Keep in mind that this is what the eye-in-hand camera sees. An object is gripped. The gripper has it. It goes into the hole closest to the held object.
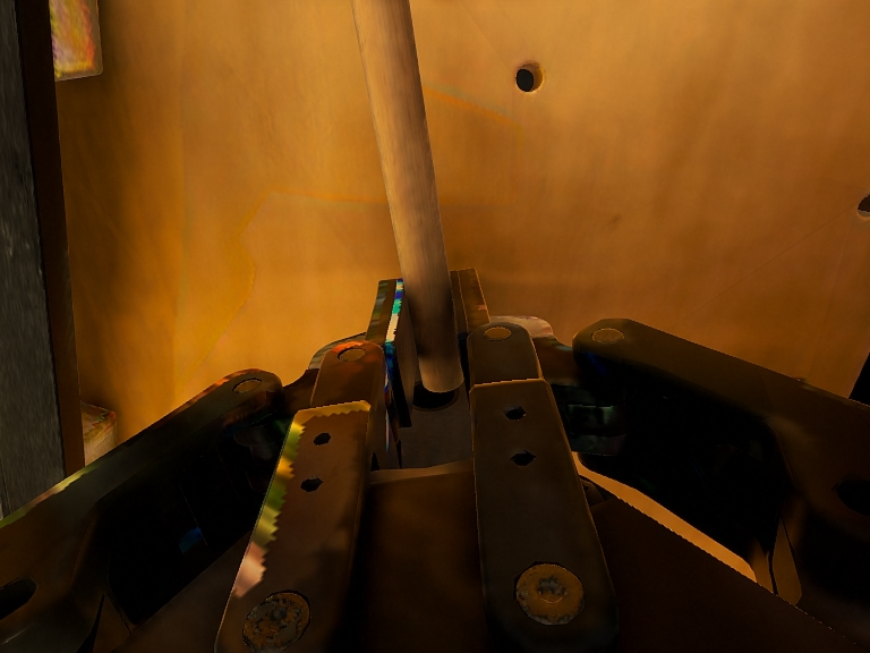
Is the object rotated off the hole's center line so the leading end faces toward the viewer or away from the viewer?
Toward
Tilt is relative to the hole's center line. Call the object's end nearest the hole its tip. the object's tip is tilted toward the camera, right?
yes
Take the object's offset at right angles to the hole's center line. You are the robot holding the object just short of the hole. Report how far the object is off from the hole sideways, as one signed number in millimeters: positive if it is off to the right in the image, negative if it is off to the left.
+3.6 mm
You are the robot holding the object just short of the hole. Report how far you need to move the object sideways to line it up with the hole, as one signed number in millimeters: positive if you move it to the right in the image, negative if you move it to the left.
-3.6 mm
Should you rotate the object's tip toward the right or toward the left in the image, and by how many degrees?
Toward the left, 3°
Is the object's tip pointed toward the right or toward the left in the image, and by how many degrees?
Toward the right, 3°
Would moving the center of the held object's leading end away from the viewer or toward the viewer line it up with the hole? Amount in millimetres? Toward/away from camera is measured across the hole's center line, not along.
0.0 mm
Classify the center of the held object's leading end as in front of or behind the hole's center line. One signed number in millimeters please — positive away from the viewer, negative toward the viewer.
0.0
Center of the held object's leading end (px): (443, 381)
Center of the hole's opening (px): (431, 394)
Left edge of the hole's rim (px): (408, 396)
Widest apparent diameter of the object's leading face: 42 px
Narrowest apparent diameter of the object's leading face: 23 px
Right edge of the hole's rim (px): (455, 391)
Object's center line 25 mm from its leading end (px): (430, 299)
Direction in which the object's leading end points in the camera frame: [0.15, 0.88, 0.46]
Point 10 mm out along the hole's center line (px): (428, 364)
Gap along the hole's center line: 3.8 mm
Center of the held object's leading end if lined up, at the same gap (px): (430, 382)
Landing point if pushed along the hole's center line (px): (444, 392)
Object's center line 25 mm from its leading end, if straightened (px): (435, 300)
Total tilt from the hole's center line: 4 deg
